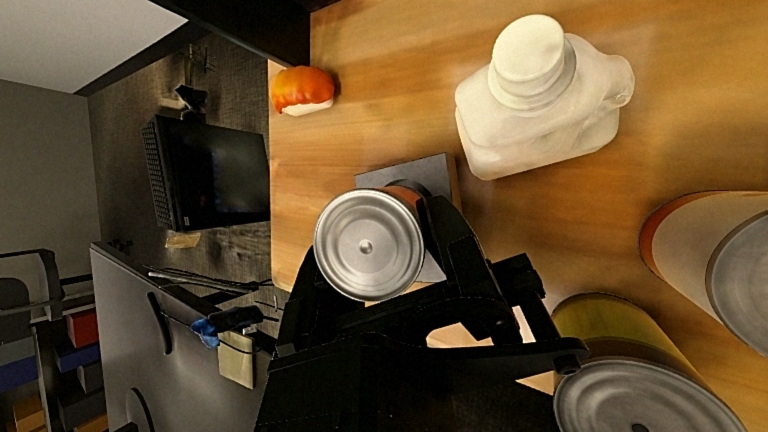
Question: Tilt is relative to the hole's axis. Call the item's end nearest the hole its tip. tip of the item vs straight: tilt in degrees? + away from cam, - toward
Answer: +16.5°
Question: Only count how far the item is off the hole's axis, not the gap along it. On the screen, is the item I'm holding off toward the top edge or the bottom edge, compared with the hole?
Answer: bottom
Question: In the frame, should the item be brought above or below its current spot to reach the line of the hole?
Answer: Above
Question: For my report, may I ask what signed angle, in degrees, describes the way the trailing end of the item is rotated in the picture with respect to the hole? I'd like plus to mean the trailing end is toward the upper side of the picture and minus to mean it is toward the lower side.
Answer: -6.1°
